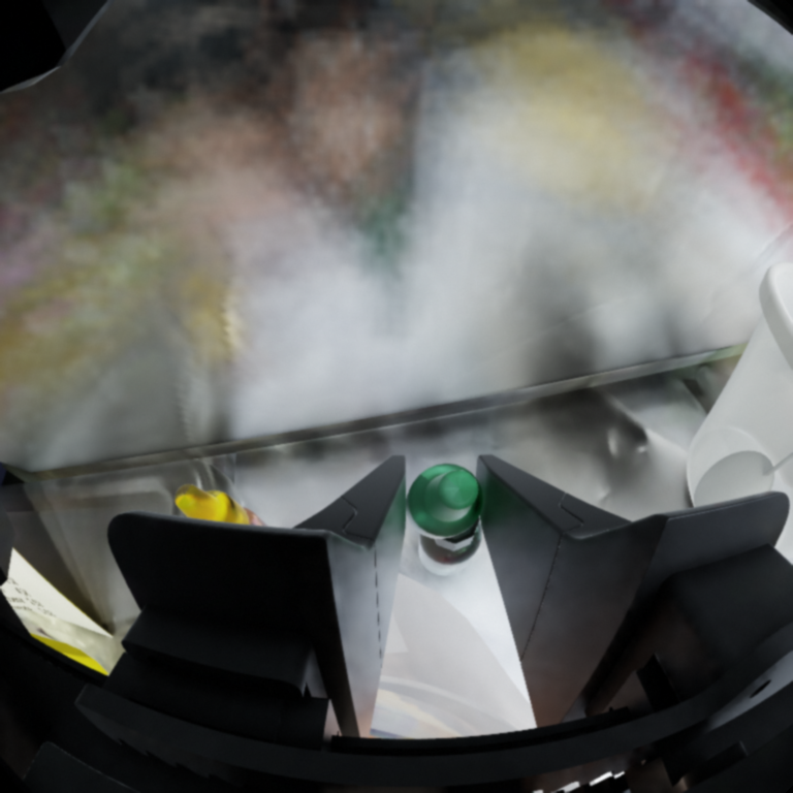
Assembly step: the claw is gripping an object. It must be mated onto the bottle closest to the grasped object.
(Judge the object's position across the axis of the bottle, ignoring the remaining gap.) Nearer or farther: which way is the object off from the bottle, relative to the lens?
Farther

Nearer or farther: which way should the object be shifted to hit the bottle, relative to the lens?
Nearer

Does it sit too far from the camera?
Yes.

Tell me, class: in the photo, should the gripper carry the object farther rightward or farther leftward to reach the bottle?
It should carry it farther rightward.

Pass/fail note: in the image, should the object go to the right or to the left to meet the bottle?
To the right

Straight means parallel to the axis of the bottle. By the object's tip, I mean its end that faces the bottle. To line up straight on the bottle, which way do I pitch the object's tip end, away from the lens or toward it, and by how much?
Toward the lens, 11°

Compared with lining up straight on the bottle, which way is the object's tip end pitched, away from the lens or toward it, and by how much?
Away from the lens, 11°

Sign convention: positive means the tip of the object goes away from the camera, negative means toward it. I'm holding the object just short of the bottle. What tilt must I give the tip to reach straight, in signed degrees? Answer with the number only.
-11

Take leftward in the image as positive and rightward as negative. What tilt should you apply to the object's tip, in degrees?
-6°

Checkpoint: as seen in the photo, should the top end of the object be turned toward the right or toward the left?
left

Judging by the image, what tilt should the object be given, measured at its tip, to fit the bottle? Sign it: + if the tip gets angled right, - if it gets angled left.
6°
